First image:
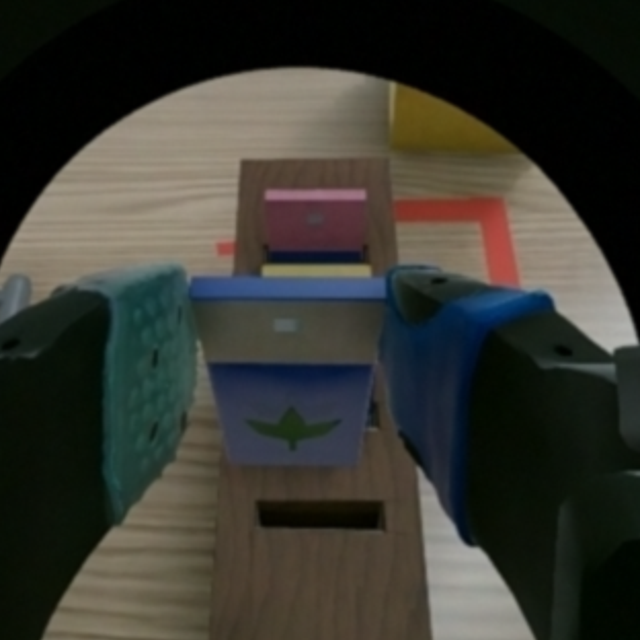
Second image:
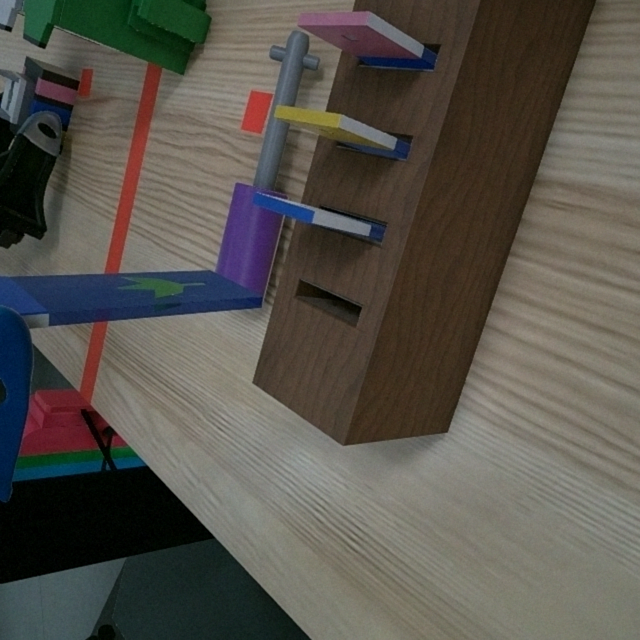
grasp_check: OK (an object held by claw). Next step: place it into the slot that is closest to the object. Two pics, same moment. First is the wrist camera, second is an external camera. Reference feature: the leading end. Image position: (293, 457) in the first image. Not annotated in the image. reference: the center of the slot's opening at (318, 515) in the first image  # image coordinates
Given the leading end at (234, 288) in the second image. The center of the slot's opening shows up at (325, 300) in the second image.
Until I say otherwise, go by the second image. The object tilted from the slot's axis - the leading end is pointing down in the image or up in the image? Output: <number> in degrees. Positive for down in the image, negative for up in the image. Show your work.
Leading end at (234, 288)
50 mm back along its center line: (45, 299)
If it were straight, that would be at (48, 266)
The difference has a component of 32.9 px down in the image
At about 4.61 px/mm, that's 32.9 / 4.61 = 7.1 mm
Its back end leans asin(7.1 / 50) = 8° that way, so its leading end points up in the image
So: -8

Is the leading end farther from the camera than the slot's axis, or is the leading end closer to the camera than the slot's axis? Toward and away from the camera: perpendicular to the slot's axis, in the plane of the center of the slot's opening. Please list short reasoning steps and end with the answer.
The second image: leading end at (234, 288), slot at (325, 300)
The first image: leading end at (293, 457), slot at (318, 515)
Let g be the gap along the axis, d the offset away from the second image's camera, and s the offset downward in the second image
s ≈ -0.7 mm
In the second image it looks 25.0 mm out along the axis: 0.71 g + 0.71 d = 25.0
In the first image it looks -4.9 mm across the axis (right is positive): -0.97 d + 0.24 s = -4.9
Solving: g = 30.3 mm, d = 4.9 mm
So: Farther

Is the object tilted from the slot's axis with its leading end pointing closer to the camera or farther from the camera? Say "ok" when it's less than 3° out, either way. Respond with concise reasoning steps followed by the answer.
If it were straight, the object would be seen about 54° from end-on
It's seen about 55° from end-on
Its back end leans 55 - 54 = 1° farther from the camera, so its leading end points closer to the camera
So: ok

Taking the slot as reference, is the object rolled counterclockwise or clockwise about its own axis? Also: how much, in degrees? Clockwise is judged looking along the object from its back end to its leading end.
0°

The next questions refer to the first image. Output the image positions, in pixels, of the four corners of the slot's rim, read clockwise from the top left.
(254, 499), (382, 502), (384, 531), (253, 528)

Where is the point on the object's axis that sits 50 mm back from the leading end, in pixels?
(290, 362)

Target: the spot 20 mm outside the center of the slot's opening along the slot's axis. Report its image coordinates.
(318, 477)

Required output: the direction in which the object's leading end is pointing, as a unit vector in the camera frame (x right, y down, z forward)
[0.05, 0.58, 0.81]

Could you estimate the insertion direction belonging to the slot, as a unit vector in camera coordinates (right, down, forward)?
[0.06, 0.69, 0.72]

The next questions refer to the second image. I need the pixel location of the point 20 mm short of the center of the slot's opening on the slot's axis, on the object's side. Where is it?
(275, 295)

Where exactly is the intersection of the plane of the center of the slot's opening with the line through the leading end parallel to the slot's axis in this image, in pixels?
(314, 297)

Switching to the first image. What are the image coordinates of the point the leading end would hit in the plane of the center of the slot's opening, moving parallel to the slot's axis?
(296, 516)

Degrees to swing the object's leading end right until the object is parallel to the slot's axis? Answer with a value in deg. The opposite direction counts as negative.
1
